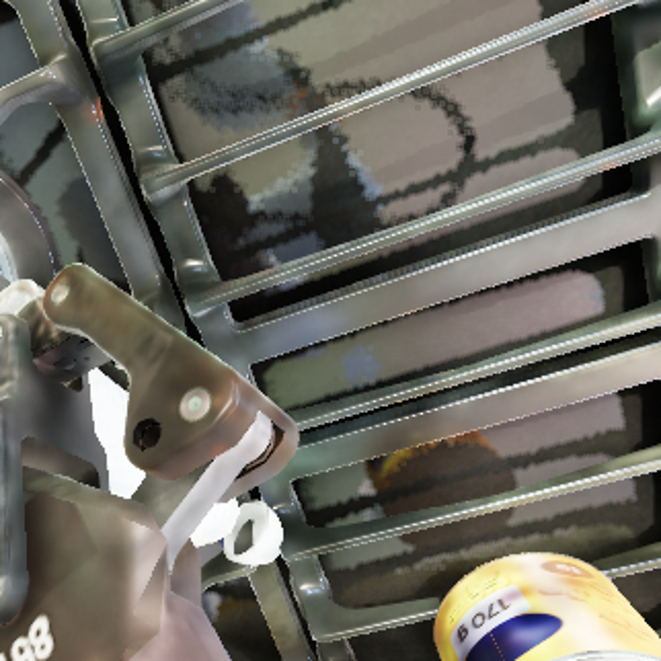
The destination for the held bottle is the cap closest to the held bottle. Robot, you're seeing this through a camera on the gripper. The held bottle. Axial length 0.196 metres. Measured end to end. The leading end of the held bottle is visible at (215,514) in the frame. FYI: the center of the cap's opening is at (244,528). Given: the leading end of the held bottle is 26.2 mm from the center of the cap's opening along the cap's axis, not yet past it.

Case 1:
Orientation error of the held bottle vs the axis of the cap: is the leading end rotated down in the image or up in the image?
up
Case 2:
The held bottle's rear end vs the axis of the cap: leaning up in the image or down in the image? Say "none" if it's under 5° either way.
none
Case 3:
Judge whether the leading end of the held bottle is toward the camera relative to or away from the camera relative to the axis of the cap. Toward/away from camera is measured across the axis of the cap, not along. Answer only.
toward
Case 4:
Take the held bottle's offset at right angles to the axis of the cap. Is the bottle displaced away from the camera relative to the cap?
No
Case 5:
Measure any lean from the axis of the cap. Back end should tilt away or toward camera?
away
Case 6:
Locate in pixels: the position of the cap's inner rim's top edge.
(258,504)
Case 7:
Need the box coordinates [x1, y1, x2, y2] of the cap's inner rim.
[224, 503, 264, 555]
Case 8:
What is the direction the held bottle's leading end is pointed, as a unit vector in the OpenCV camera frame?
[0.60, 0.43, 0.68]
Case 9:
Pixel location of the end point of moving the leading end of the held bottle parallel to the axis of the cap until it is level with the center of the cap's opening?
(255,539)
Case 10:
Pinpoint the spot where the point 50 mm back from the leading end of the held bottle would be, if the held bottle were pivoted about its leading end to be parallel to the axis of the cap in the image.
(129,460)
